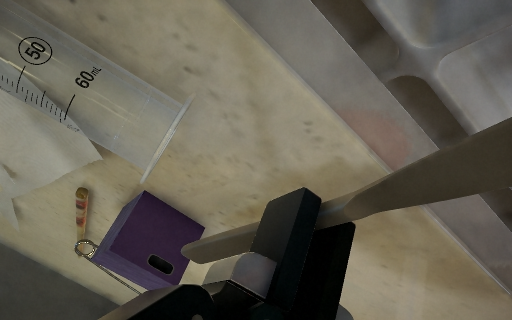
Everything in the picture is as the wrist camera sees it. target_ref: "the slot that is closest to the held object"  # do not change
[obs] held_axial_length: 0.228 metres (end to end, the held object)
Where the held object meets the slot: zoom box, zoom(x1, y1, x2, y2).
zoom(130, 200, 240, 310)
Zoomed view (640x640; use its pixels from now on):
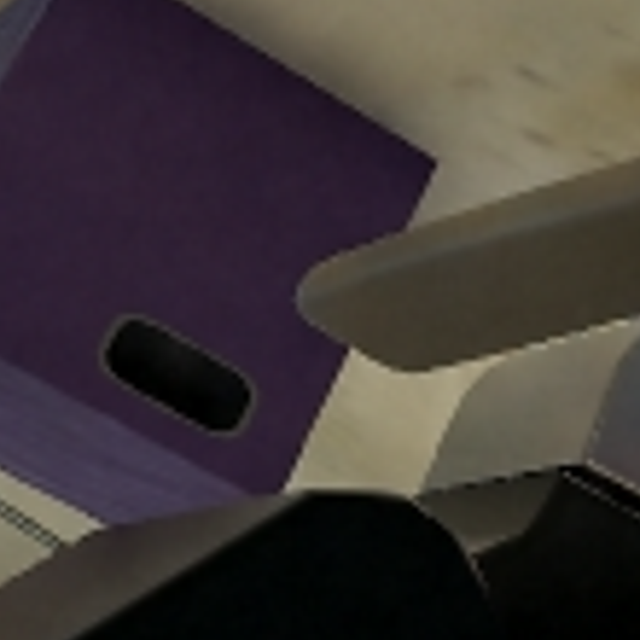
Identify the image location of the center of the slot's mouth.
(179, 376)
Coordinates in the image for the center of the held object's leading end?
(353, 323)
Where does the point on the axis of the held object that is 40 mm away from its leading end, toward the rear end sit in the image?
(563, 259)
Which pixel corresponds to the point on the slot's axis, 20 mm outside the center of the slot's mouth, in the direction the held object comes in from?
(254, 354)
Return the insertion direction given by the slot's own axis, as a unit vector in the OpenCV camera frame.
[-0.54, 0.31, 0.78]
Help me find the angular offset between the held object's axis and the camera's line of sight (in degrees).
24.5°
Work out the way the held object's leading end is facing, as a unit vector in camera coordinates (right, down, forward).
[-0.54, 0.32, 0.78]
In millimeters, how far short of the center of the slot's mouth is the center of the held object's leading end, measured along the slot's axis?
30.7 mm
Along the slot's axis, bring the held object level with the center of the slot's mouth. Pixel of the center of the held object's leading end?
(229, 359)
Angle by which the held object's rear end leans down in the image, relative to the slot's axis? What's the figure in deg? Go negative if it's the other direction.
-0.2
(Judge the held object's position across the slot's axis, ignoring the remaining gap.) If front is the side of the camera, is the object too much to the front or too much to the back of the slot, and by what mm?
Too much to the back, 5.5 mm.
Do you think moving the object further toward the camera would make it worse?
No
